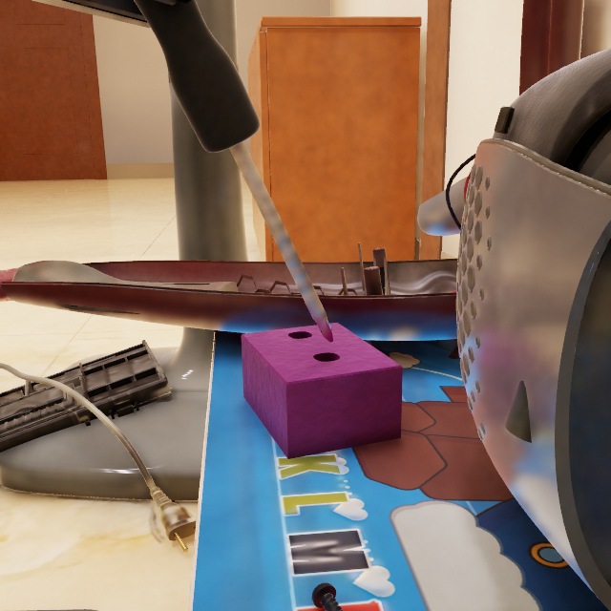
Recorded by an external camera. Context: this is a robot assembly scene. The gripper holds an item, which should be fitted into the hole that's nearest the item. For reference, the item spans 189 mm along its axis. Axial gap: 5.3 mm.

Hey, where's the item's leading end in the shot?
(331, 341)
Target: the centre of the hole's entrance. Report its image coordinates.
(326, 357)
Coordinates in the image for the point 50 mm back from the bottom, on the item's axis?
(268, 210)
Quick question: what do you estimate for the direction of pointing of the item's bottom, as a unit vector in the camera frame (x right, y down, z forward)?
[0.41, 0.82, 0.39]
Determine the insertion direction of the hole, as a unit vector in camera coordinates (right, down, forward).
[0.02, 0.97, 0.26]
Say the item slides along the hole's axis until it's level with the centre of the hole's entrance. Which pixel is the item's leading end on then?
(331, 356)
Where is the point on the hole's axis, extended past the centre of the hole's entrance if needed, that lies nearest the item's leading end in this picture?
(326, 342)
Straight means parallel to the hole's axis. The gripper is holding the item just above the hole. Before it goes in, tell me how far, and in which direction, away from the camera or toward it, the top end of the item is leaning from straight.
11.2 degrees, toward the camera
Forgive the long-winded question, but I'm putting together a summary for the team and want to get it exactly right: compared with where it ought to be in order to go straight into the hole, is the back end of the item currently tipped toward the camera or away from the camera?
Toward
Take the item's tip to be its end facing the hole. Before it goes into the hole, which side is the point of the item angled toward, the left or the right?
It's angled toward the right.
